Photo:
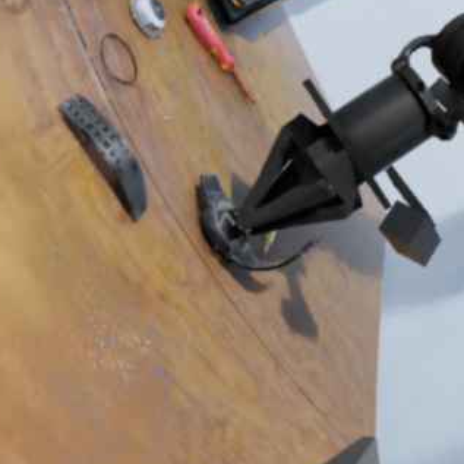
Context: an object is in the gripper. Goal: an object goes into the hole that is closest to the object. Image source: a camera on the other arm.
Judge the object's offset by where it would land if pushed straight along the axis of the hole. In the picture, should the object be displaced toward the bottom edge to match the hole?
No
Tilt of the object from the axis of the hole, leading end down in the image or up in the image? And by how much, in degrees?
0°
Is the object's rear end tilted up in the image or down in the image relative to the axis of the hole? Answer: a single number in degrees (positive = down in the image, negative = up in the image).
0
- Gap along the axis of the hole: 7 mm
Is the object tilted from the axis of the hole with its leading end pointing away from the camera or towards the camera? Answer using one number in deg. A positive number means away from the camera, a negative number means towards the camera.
-8
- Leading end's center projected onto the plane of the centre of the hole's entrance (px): x=234, y=228
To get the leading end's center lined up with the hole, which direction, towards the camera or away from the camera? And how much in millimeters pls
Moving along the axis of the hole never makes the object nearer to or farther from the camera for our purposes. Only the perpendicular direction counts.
Unclear from this view: somewhere between 7 mm towards and 4 mm away. I'd look again from closer, or from another side.
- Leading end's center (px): x=241, y=224
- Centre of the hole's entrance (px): x=231, y=223
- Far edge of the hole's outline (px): x=240, y=218
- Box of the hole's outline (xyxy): [216, 201, 245, 245]
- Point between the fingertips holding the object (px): x=243, y=226
